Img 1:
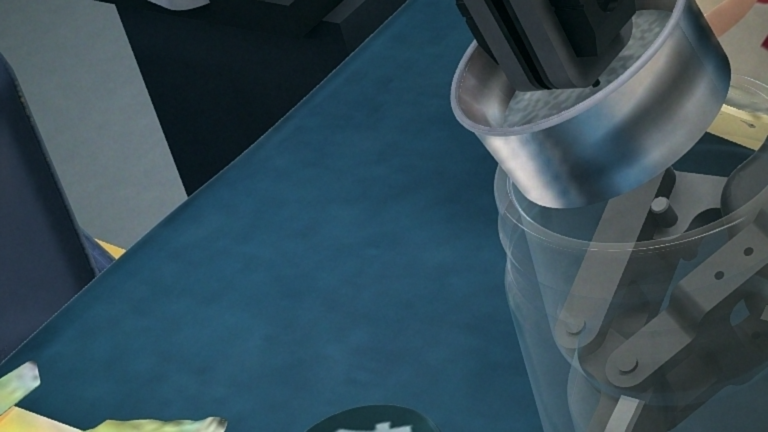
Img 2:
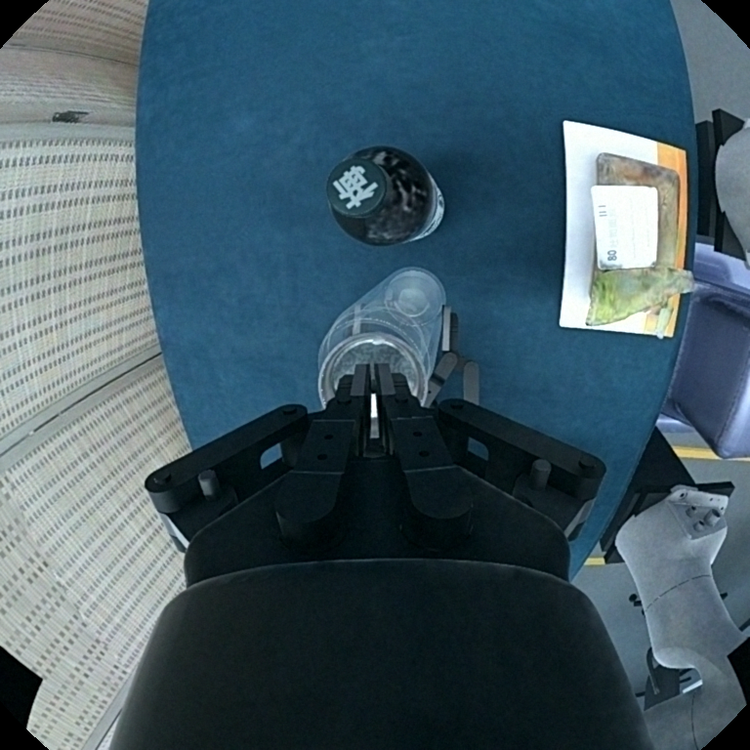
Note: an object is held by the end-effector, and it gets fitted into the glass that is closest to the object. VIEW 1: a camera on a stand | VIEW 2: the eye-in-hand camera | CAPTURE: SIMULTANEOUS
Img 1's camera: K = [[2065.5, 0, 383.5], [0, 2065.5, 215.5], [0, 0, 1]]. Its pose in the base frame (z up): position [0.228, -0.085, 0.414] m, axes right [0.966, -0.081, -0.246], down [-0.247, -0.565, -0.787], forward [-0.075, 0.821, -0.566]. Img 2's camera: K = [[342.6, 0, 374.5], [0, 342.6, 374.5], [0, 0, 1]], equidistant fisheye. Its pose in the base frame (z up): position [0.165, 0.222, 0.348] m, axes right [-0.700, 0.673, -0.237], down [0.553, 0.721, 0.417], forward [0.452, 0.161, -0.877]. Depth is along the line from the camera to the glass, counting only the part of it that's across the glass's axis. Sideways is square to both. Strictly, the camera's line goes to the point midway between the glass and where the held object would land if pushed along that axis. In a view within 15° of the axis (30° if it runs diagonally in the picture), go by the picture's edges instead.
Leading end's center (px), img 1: (620, 119)
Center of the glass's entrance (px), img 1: (646, 155)
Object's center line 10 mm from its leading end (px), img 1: (595, 82)
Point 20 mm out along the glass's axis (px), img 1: (628, 70)
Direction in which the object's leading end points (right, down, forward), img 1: [0.54, 0.68, 0.49]
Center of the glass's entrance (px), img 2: (370, 370)
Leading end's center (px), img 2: (372, 376)
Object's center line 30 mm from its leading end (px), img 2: (373, 392)
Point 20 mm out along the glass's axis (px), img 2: (359, 387)
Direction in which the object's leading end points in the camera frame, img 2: [-0.01, -0.24, 0.97]
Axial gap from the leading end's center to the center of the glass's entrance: 8.4 mm
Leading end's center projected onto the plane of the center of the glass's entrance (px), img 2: (376, 369)
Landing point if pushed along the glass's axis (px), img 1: (628, 154)
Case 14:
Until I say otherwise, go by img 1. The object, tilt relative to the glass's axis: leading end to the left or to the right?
Right
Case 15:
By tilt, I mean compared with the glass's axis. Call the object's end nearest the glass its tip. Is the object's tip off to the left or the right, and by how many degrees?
The right, 18°
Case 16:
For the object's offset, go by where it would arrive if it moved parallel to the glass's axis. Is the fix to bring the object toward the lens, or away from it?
Toward the lens, 1.6 mm.
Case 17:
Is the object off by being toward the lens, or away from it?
Away from the lens, 1.6 mm.
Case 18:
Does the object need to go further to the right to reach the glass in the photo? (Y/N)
Y
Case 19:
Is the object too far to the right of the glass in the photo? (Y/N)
N
